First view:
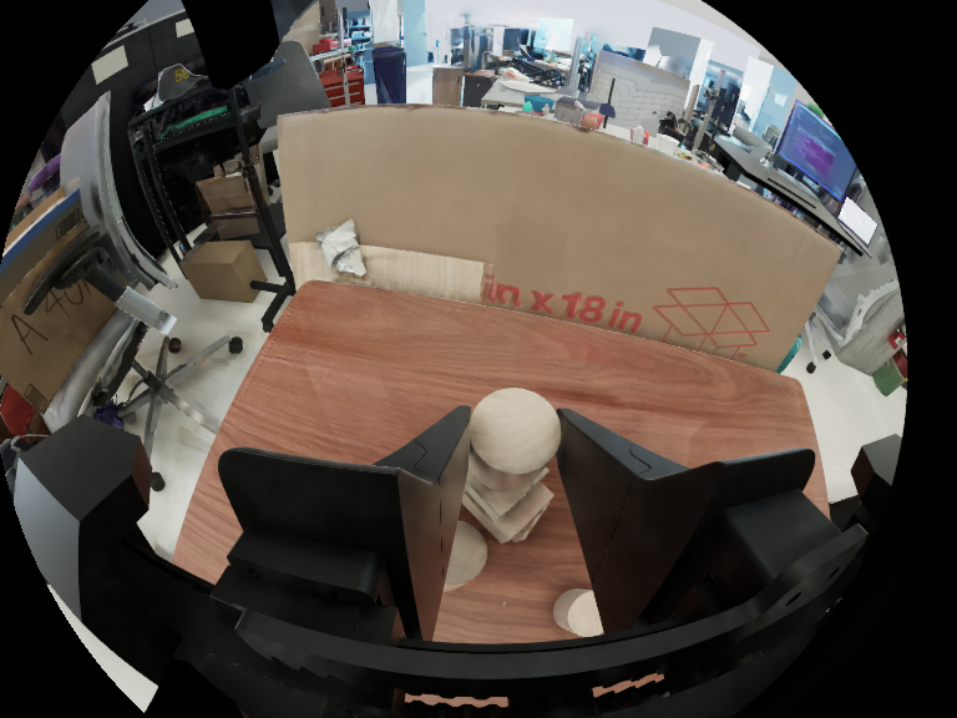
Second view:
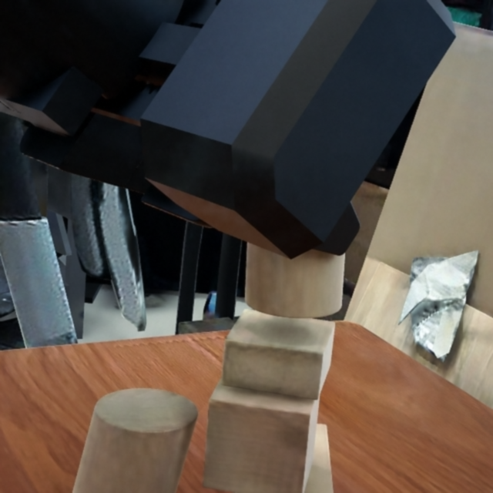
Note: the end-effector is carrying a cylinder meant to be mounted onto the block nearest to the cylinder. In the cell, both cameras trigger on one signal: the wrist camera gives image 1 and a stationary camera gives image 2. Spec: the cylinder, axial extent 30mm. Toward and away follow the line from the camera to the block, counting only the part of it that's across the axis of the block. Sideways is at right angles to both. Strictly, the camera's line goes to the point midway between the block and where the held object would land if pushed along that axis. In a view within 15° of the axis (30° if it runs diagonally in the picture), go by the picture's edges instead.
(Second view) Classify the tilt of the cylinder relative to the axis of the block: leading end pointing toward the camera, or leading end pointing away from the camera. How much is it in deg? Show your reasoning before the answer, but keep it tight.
If it were straight, the cylinder would be seen about 72° from end-on
It's seen about 73° from end-on
Its tail end leans 73 - 72 = 1° away from the camera, so its leading end points toward the camera
So: 1° toward

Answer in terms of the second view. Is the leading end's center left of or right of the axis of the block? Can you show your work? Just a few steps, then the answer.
Leading end at [293, 303], block at [281, 329]
Gap along the axis ≈ 8.2 mm
Pushed straight on, it lands at [290, 329]
Its miss has a component of 8.4 px right
Scale that way ≈ 3.33 px/mm
Offset = 8.4 / 3.33 = 2.5 mm
So: right

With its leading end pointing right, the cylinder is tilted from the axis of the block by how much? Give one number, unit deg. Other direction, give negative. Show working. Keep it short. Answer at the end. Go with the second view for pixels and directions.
Leading end at [293, 303]
10 mm back along its center line: [295, 271]
If it were straight, that would be at [296, 271]
The difference has a component of 1.3 px left
At about 3.37 px/mm, that's 1.3 / 3.37 = 0.4 mm
Its tail end leans asin(0.4 / 10) = 2° that way, so its leading end points right
So: 2
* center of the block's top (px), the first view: [501, 468]
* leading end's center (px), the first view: [506, 456]
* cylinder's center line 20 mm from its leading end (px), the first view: [512, 439]
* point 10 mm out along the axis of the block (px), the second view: [285, 298]
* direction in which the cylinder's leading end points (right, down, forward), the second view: [-0.05, 0.97, 0.25]
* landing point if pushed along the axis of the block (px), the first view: [503, 462]
